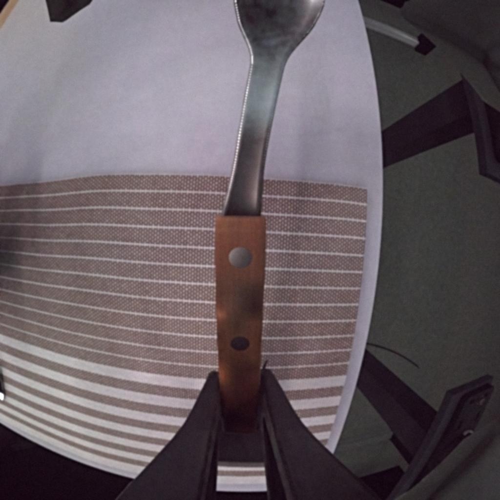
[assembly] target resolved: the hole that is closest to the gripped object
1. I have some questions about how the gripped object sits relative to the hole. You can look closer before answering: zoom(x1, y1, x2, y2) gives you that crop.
zoom(180, 340, 320, 480)
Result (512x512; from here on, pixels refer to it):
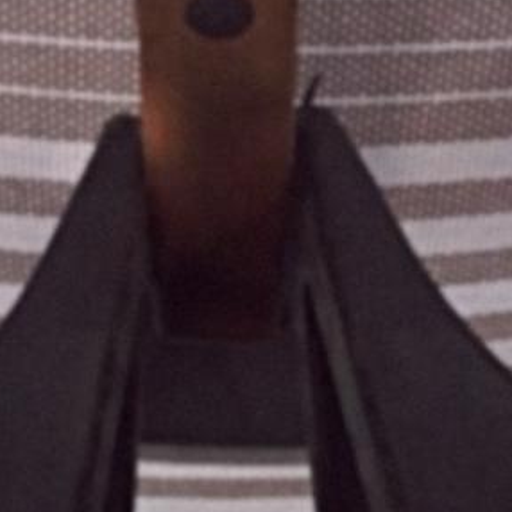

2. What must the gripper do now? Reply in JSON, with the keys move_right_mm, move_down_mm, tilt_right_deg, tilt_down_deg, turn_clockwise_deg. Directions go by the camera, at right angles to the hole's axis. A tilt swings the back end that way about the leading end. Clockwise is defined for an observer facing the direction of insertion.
{"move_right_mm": 2.4, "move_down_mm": -7.2, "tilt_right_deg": 0, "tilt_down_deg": 15, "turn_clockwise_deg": 0}

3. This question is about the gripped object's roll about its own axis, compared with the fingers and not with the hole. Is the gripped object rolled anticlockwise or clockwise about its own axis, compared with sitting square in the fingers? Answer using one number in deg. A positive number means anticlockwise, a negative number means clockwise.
-2
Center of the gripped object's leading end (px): (218, 313)
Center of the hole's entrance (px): (234, 290)
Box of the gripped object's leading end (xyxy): [159, 277, 274, 347]
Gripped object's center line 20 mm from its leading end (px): (220, 231)
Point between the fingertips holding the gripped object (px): (219, 142)
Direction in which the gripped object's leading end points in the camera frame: [-0.04, 0.93, 0.36]
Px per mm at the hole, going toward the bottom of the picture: 6.3
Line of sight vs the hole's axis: 15°

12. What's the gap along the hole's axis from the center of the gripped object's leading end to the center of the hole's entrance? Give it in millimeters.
Can't tell exactly from nearly end-on: probably 11 to 27 mm. A look from the side would settle it.
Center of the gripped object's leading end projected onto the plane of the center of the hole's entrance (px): (217, 335)
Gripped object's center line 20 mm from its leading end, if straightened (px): (218, 273)
